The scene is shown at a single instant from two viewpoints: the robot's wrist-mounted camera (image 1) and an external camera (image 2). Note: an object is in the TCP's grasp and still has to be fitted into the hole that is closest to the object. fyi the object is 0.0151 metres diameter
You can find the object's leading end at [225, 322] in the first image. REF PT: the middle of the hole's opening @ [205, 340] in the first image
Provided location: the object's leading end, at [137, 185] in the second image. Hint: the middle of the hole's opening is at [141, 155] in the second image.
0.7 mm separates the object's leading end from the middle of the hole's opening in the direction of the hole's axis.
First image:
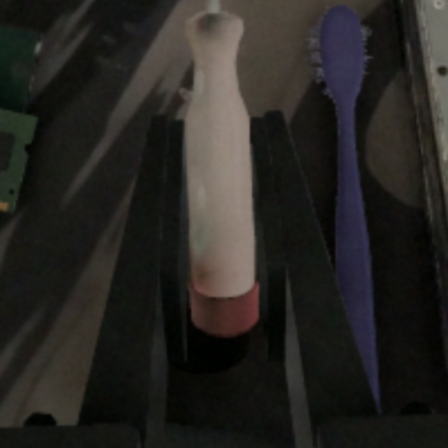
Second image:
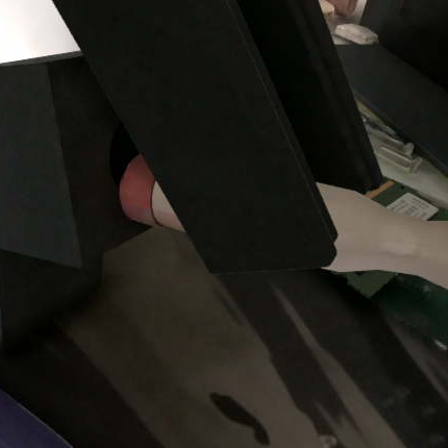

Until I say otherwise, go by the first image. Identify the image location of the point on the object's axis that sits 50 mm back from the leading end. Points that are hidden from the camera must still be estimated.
[216, 97]
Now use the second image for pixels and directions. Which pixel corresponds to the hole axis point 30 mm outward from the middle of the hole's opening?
[263, 163]
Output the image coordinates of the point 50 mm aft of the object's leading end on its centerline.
[374, 237]
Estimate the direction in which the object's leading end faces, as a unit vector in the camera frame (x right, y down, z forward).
[-0.82, -0.16, 0.55]
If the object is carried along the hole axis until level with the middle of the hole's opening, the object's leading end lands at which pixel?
[134, 185]
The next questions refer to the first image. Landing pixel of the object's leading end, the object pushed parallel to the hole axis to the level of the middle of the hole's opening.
[225, 325]
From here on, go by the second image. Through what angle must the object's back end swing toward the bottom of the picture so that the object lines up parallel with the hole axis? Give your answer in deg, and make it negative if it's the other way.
-5
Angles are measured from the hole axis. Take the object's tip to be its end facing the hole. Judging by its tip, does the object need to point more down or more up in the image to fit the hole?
down
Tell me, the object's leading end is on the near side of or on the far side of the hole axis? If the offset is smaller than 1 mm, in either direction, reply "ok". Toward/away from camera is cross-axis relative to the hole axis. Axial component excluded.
Near side
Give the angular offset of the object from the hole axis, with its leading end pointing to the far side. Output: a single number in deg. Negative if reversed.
-5
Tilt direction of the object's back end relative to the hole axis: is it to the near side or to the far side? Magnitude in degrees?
Far side, 5°
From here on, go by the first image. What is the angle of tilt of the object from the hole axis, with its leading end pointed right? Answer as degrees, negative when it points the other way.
1
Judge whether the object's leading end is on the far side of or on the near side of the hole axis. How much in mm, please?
Far side, 4.9 mm
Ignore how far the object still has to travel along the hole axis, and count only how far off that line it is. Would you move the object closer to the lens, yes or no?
Yes
